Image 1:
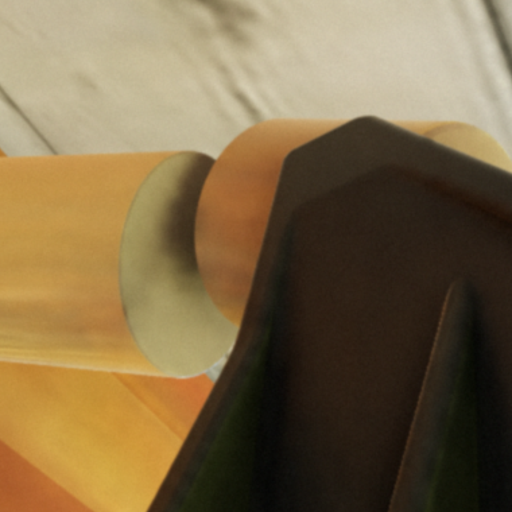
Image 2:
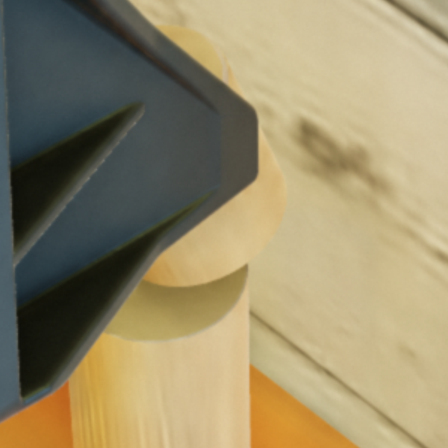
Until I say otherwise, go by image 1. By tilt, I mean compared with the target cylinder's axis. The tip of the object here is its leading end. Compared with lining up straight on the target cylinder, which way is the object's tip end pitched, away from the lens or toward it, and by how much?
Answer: Away from the lens, 17°
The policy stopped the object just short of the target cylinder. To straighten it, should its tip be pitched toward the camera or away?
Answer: Its tip should be pitched toward the camera.
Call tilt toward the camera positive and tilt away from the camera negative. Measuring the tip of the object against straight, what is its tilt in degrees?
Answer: -17°
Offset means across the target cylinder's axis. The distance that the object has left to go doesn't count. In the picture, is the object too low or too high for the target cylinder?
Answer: It's too high in the picture.
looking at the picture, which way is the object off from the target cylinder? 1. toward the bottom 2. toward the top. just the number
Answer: 2
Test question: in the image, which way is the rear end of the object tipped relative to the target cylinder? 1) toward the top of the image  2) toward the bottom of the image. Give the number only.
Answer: 2
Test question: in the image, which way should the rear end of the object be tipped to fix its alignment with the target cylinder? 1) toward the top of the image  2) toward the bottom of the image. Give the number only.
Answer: 1
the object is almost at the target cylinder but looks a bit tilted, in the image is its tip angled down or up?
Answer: its tip is angled up.
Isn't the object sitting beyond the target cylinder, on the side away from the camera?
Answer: Yes
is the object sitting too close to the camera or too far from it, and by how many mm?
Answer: too far from the camera, 6.5 mm
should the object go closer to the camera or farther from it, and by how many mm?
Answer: closer to the camera, 6.5 mm
